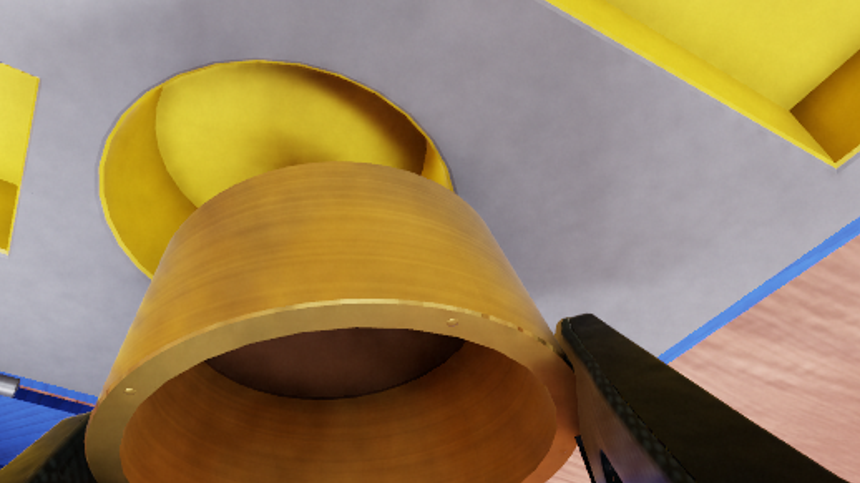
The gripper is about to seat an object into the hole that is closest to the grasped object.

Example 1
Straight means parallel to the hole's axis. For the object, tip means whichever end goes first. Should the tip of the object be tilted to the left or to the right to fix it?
The tip should be tilted to the right.
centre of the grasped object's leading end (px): (333, 295)
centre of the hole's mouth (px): (279, 222)
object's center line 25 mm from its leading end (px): (344, 452)
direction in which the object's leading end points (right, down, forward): [-0.09, -0.68, 0.73]
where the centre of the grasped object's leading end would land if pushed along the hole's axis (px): (338, 223)
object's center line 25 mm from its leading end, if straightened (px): (321, 452)
